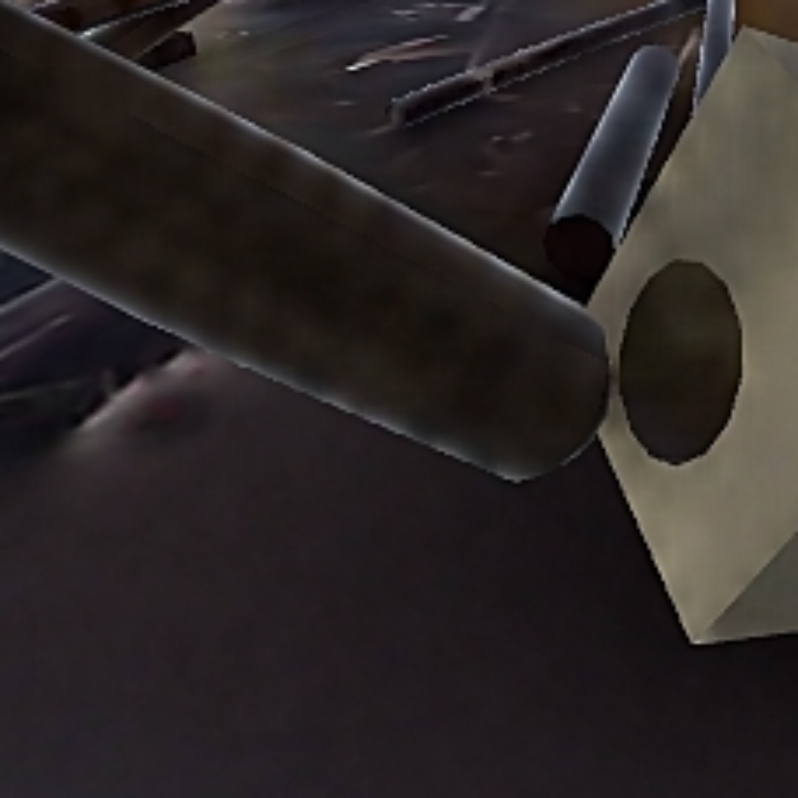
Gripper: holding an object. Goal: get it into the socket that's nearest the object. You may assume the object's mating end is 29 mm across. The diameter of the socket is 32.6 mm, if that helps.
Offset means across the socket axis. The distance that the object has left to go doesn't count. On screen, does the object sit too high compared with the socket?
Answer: No

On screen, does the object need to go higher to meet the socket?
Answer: Yes

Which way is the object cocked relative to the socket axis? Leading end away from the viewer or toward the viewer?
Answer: Away

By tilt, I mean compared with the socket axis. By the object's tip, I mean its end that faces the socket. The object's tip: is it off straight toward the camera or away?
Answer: Away, by 11°.

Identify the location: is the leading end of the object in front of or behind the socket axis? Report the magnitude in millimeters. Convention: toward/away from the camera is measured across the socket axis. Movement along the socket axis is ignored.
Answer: 8.7 mm behind

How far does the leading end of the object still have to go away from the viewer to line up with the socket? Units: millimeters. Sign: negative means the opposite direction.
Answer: -8.7

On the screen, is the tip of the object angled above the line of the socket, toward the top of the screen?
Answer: No

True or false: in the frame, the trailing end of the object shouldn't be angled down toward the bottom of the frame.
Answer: False
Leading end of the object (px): (565, 403)
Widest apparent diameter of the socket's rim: 205 px
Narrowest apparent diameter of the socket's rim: 122 px
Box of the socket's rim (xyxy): [619, 260, 742, 464]
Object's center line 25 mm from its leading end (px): (443, 344)
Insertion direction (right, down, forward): [0.87, 0.07, 0.49]
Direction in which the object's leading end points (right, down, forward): [0.70, 0.36, 0.62]
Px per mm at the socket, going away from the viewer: 3.8
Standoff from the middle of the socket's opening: 14.4 mm
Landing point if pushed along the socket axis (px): (641, 407)
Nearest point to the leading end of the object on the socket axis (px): (598, 355)
